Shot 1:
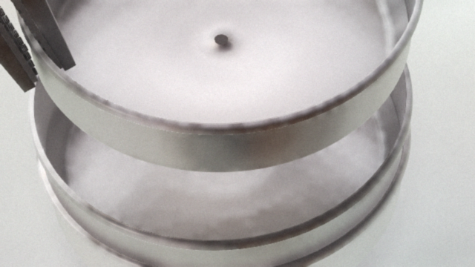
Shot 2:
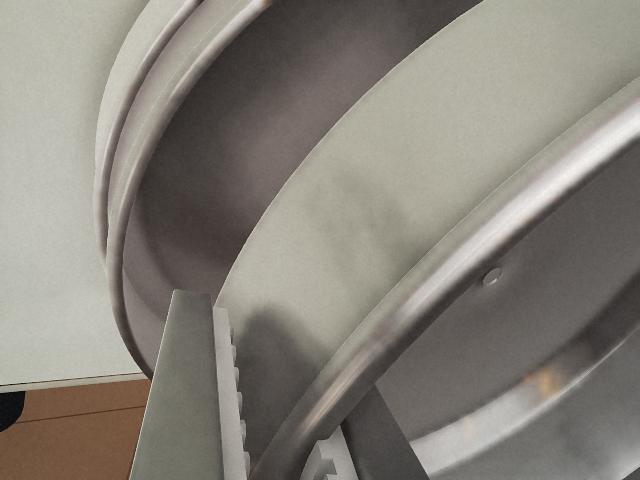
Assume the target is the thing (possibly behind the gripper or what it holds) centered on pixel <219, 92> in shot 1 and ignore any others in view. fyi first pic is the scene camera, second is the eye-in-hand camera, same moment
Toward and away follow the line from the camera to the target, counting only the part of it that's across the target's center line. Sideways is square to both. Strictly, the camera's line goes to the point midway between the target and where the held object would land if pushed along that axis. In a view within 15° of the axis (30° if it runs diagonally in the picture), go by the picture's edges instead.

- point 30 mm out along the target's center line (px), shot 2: (487,313)
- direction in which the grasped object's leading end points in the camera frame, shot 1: [0.01, 0.64, 0.77]
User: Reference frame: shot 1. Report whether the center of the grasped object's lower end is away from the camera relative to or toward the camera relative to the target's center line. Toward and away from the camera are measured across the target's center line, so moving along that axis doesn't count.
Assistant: away
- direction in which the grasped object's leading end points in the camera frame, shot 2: [-0.43, -0.60, 0.67]
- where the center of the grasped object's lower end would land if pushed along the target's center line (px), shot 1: (223,79)
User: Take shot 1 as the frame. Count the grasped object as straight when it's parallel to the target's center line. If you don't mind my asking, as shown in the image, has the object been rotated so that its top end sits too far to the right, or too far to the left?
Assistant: Its top end sits 2° too far to the right.
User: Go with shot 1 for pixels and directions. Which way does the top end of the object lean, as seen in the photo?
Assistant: Right
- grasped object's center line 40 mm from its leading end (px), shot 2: (624,407)
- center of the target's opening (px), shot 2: (415,239)
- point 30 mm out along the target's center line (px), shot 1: (215,40)
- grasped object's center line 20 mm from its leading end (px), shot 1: (220,7)
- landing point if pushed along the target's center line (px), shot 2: (435,222)
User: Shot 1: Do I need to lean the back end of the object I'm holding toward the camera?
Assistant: No.
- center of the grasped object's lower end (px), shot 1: (221,42)
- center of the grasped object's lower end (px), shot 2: (487,272)
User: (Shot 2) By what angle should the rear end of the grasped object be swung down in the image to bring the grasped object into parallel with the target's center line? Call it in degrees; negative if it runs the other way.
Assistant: -1
